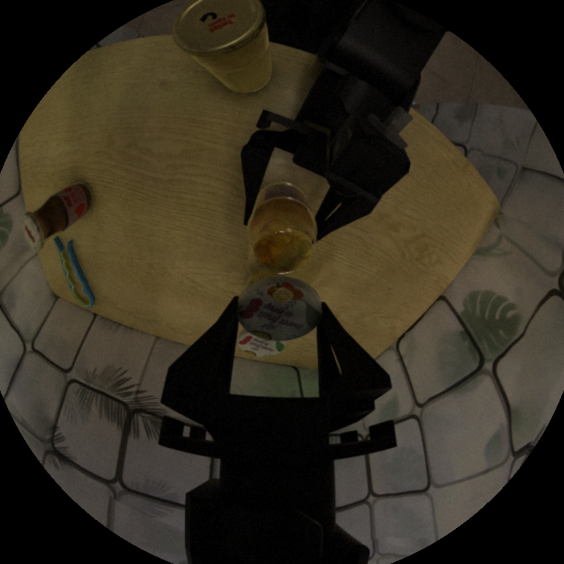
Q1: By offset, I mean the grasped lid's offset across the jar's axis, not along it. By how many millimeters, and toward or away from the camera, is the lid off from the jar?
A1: 26.9 mm away from the camera.
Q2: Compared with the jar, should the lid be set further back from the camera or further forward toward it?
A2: Further forward
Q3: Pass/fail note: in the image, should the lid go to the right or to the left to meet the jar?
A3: To the right
